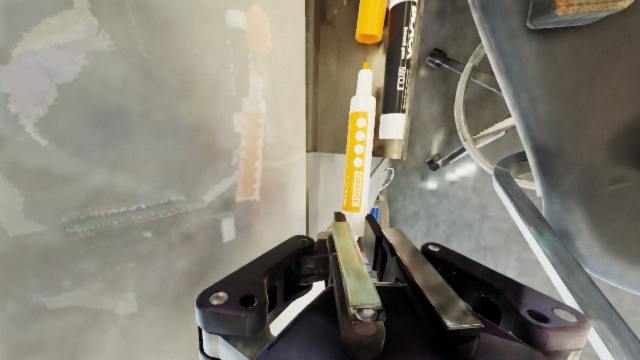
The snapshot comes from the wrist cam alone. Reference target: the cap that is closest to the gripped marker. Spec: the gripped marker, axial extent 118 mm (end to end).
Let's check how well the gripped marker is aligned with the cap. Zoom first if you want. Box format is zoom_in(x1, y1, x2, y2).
zoom_in(320, 10, 450, 140)
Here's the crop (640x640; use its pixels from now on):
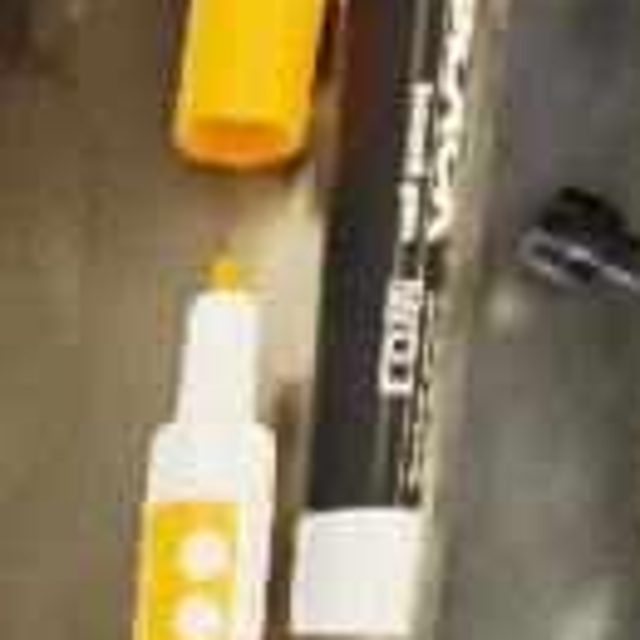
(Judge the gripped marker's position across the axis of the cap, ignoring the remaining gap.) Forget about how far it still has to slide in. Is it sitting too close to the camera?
Yes
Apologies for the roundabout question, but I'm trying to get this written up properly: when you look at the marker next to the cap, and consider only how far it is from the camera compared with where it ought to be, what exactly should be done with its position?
Move it farther from the camera
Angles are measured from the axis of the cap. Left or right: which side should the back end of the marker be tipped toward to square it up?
Left
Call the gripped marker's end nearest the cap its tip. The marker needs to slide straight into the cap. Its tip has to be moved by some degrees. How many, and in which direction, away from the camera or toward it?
13 degrees, toward the camera.
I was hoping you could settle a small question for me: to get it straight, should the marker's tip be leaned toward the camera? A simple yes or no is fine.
Yes
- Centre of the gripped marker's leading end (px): [229, 259]
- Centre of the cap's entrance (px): [237, 141]
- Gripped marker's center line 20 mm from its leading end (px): [217, 402]
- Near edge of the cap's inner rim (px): [240, 120]
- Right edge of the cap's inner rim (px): [288, 144]
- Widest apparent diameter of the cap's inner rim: 100 px
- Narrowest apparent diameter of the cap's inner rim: 40 px
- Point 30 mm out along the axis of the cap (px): [206, 368]
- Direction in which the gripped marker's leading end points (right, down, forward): [0.09, -1.00, 0.02]
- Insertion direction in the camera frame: [0.11, -0.97, -0.21]
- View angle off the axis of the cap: 70°
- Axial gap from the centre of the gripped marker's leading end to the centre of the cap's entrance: 16.6 mm
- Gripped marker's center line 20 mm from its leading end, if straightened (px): [208, 411]
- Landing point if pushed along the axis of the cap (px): [247, 128]
